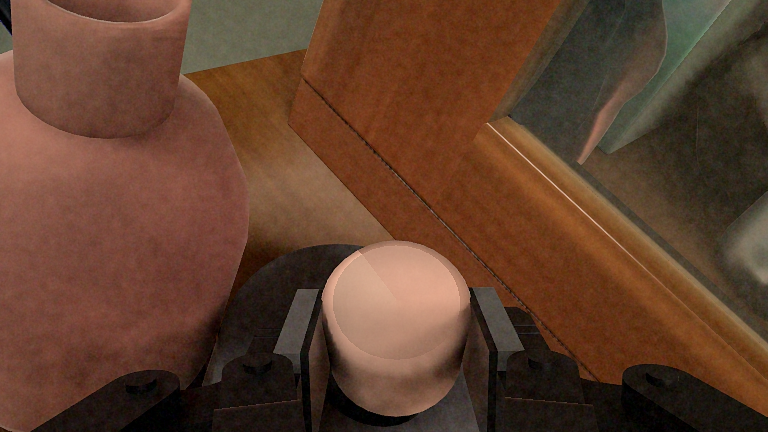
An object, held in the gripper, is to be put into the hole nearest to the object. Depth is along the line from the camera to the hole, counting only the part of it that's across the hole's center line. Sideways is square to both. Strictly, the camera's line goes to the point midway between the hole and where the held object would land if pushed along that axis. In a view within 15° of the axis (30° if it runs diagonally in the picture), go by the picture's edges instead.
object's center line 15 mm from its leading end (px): (395, 324)

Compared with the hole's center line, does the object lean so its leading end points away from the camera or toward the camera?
away

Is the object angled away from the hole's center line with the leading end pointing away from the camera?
yes
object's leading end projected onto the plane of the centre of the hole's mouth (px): (384, 366)
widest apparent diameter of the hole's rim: 133 px
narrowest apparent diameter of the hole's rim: 109 px
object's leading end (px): (395, 350)
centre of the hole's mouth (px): (373, 363)

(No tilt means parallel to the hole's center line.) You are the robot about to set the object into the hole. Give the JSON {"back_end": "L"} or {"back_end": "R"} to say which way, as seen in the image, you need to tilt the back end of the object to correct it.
{"back_end": "R"}
